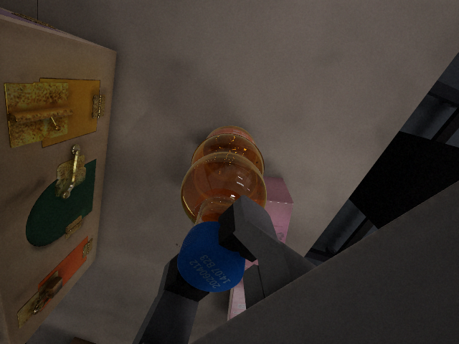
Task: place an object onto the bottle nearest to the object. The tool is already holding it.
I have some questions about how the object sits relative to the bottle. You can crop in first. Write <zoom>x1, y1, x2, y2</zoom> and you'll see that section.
<zoom>160, 200, 270, 310</zoom>
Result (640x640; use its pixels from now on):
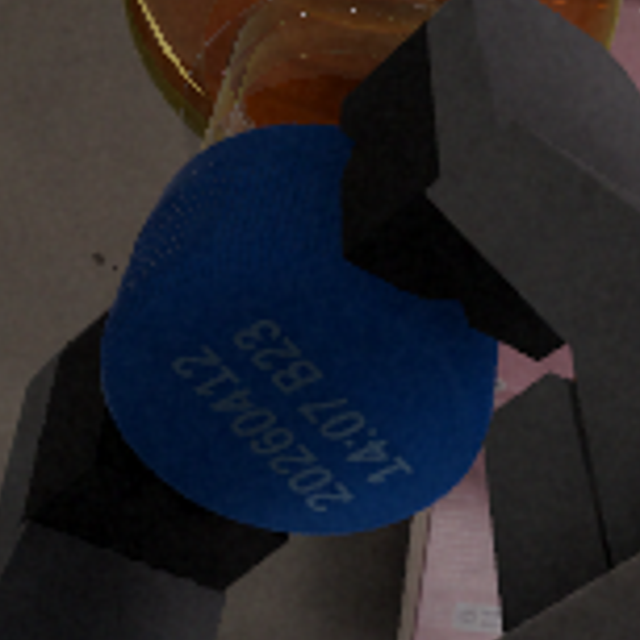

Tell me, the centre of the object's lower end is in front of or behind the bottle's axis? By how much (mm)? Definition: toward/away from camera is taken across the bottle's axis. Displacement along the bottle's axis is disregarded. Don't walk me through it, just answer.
In front, 1.9 mm

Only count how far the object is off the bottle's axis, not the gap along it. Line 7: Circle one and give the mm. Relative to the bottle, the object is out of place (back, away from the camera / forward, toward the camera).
Forward, toward the camera, 1.9 mm

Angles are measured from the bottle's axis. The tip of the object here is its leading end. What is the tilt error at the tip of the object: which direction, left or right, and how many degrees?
Right, 3°

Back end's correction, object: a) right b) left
a

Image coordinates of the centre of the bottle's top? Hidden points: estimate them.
[343, 152]

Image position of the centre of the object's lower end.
[323, 261]

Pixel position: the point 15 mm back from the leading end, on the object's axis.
[286, 422]

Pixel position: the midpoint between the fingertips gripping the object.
[315, 204]

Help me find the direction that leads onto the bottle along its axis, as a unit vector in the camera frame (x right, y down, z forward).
[0.05, -0.40, 0.92]

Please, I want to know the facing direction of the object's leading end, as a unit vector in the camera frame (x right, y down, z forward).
[0.11, -0.39, 0.91]

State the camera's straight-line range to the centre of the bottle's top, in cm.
11.2 cm

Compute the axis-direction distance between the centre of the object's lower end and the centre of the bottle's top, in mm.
15.9 mm

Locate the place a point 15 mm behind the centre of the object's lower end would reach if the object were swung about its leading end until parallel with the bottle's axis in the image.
[299, 423]

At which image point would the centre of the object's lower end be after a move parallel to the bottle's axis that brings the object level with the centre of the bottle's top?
[343, 135]
